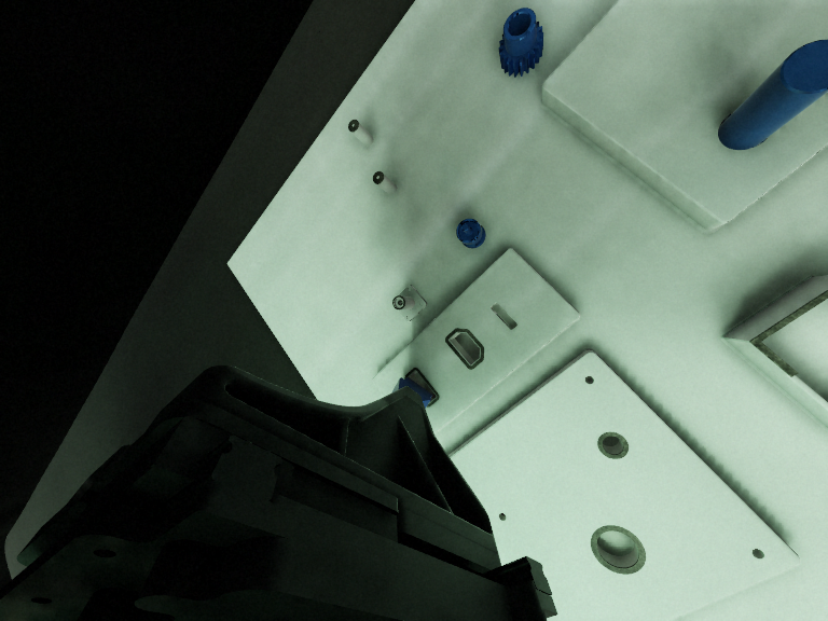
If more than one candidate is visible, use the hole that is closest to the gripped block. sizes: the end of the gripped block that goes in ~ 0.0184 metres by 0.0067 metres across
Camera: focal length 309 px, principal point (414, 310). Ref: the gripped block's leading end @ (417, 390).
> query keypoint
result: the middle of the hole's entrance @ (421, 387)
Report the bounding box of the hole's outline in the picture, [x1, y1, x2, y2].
[407, 370, 435, 403]
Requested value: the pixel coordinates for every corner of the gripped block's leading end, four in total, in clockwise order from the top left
(407, 376), (432, 394), (427, 403), (402, 385)
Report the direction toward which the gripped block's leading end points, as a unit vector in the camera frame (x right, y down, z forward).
[0.34, -0.04, 0.94]
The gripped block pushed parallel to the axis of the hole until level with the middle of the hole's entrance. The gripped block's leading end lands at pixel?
(418, 389)
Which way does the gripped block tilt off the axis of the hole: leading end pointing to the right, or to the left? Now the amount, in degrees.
2.4 degrees left
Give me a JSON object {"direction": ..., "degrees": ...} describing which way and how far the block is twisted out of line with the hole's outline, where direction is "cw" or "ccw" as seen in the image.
{"direction": "ccw", "degrees": 16.9}
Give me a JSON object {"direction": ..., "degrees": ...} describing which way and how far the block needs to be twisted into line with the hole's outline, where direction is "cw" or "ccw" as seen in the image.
{"direction": "cw", "degrees": 16.9}
